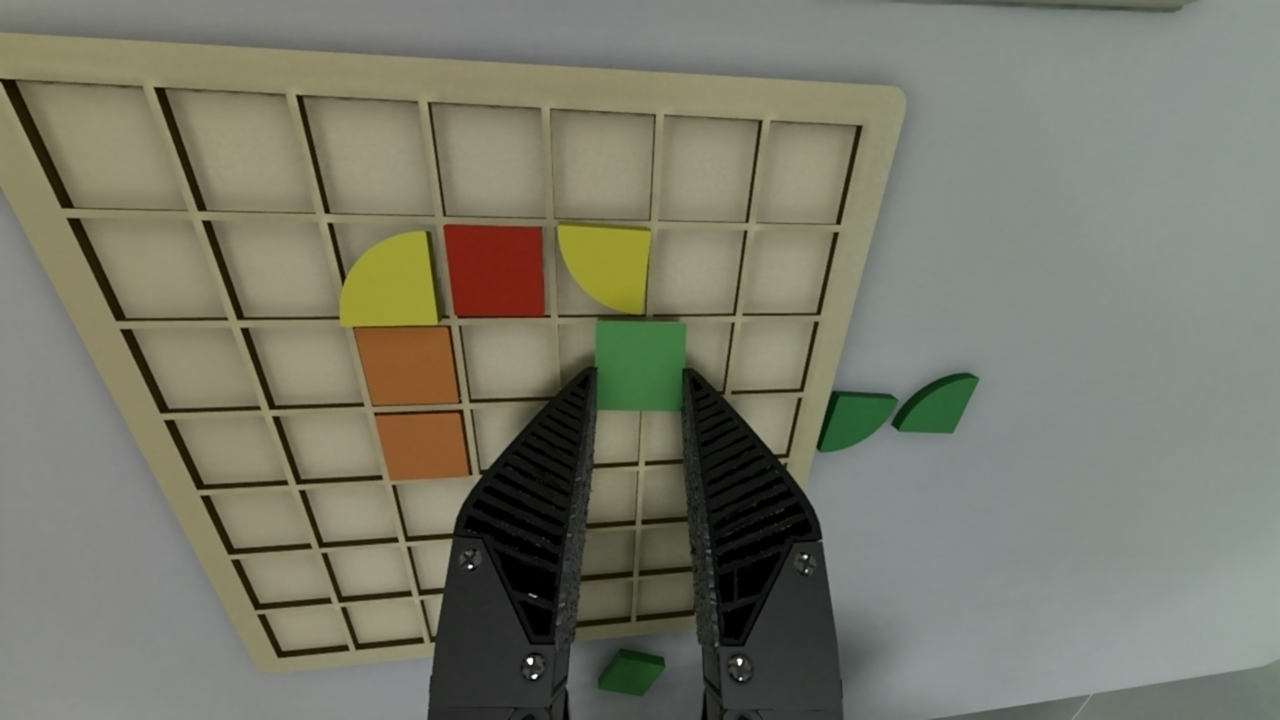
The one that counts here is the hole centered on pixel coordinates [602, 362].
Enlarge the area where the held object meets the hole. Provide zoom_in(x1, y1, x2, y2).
zoom_in(470, 220, 720, 470)
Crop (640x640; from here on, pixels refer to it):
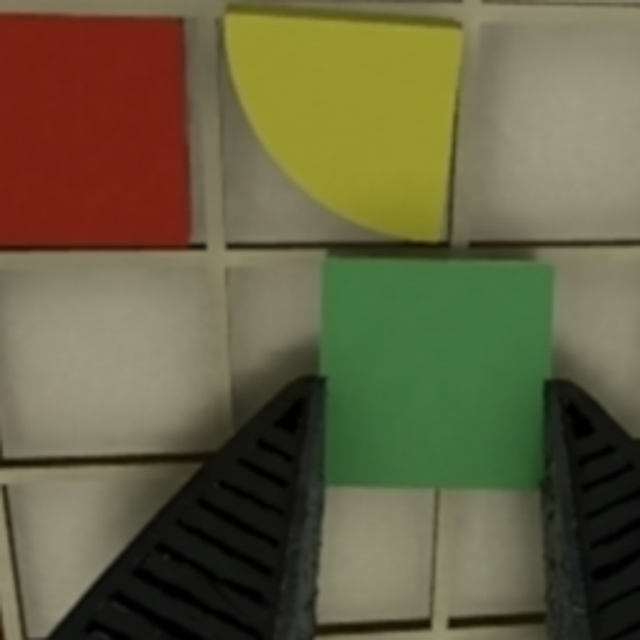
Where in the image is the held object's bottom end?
(435, 370)
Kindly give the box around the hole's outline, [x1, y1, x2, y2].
[224, 263, 451, 462]
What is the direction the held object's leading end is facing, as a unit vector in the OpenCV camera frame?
[0.00, -0.14, 0.99]
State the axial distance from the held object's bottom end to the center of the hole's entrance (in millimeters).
13.3 mm
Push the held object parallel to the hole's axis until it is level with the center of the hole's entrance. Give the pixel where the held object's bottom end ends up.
(422, 327)
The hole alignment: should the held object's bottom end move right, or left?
left
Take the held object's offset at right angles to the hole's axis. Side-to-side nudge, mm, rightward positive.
-11.6 mm
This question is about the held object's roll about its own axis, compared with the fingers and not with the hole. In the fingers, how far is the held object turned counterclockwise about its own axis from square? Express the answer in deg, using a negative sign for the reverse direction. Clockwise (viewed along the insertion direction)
0
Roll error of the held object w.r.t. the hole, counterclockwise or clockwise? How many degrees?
0°
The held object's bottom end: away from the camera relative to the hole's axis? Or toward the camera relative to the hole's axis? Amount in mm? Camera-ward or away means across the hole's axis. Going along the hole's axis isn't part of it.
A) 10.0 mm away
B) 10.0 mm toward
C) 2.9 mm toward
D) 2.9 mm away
C
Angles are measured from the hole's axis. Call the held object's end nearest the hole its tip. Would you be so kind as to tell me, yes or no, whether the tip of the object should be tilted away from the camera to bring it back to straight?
No
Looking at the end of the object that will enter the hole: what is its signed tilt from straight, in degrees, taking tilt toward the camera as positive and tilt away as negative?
-18°
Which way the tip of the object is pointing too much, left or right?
It points too much to the right.
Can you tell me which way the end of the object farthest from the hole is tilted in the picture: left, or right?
Left
